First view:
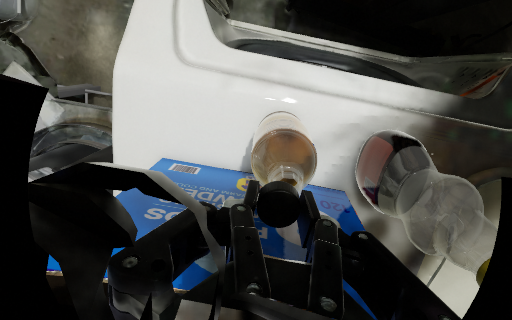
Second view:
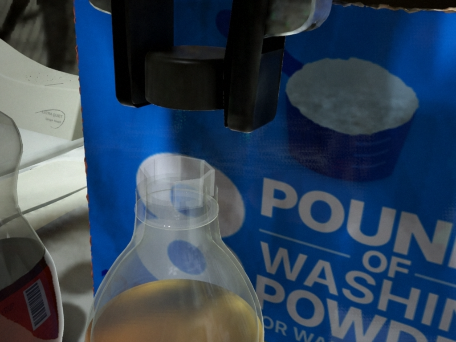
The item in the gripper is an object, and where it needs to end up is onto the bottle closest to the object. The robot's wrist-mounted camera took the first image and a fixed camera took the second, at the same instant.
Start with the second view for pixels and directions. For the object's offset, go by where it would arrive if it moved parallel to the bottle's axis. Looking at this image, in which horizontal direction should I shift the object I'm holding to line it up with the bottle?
To the left.

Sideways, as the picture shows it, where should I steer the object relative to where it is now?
Further left

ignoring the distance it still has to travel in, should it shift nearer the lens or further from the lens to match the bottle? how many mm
further from the lens, 7.2 mm

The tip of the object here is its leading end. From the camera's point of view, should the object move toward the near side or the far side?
Toward the far side.
